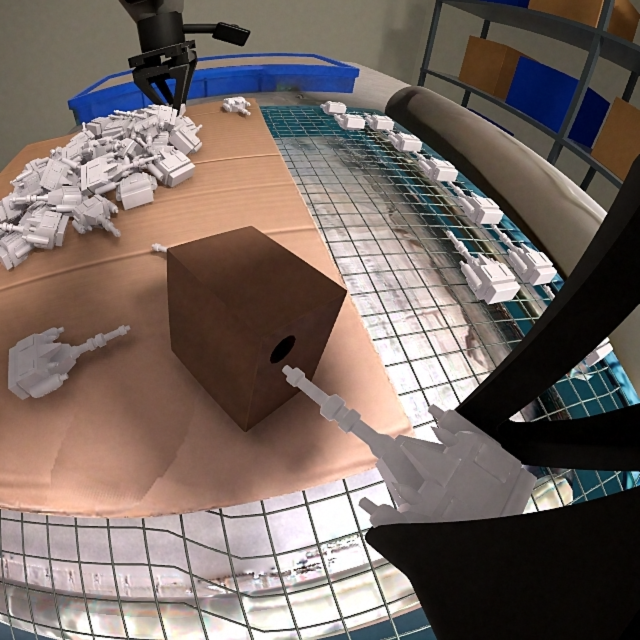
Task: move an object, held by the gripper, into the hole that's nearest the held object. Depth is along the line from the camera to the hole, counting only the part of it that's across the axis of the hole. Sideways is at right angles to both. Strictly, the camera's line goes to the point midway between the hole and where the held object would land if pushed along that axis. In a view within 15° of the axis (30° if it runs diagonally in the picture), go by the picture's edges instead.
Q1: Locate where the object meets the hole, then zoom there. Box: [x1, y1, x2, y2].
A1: [170, 290, 370, 490]
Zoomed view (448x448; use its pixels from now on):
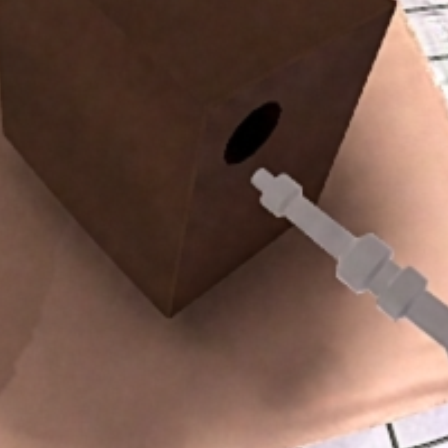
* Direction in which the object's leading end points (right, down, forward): [-0.76, -0.55, 0.35]
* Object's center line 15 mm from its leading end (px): (357, 257)
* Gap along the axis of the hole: 0.6 cm
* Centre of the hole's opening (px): (253, 133)
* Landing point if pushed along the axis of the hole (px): (219, 141)
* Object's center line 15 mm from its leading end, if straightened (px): (355, 260)

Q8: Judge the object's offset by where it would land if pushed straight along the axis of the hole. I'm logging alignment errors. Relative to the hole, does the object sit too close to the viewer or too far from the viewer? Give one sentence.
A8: It sits too close to the viewer.

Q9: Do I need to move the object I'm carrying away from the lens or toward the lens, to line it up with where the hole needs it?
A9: I need to move it away from the lens.
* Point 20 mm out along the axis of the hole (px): (373, 236)
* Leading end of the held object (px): (257, 175)

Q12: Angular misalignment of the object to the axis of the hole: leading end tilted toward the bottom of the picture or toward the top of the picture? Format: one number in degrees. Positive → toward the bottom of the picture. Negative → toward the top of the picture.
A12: 2

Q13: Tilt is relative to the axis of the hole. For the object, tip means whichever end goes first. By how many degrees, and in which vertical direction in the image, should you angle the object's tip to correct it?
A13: 2° up
